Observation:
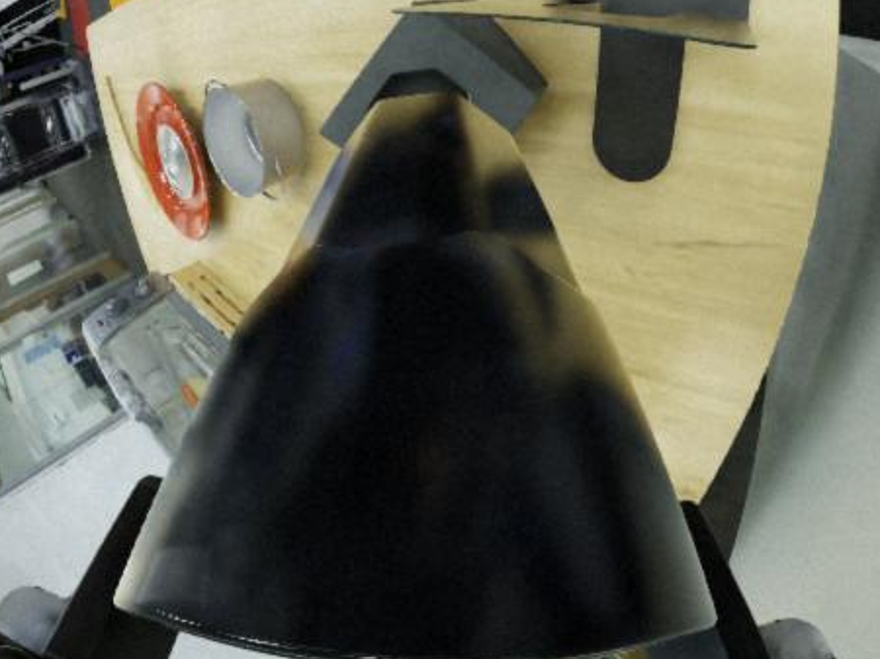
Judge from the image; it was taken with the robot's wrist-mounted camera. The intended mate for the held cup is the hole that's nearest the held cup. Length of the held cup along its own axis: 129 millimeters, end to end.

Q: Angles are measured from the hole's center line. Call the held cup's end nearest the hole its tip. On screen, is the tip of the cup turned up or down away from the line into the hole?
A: up

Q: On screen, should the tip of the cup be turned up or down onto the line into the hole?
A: down

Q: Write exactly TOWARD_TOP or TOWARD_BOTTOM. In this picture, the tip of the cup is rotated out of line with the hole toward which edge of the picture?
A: TOWARD_TOP

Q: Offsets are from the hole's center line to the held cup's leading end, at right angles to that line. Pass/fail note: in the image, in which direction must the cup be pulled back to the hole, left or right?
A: Left

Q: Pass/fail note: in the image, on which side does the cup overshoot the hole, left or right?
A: Right

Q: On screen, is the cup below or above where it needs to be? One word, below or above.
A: above
